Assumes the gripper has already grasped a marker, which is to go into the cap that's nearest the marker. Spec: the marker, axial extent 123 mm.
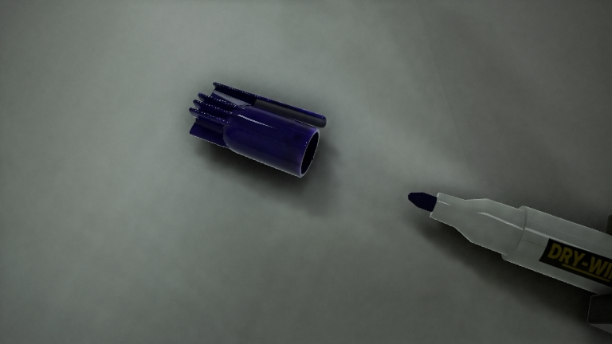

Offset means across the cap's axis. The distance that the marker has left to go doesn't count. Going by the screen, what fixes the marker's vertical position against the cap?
Bring it higher
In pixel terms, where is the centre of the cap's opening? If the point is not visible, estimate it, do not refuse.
[309, 153]
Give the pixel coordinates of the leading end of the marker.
[407, 195]
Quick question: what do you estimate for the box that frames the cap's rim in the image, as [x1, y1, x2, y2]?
[300, 132, 318, 174]
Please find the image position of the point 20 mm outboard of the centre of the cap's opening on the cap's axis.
[374, 176]
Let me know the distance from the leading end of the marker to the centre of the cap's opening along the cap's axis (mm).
30.6 mm
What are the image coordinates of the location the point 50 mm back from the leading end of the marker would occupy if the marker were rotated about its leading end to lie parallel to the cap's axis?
[599, 265]
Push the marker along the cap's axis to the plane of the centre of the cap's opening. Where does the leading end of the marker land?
[307, 158]
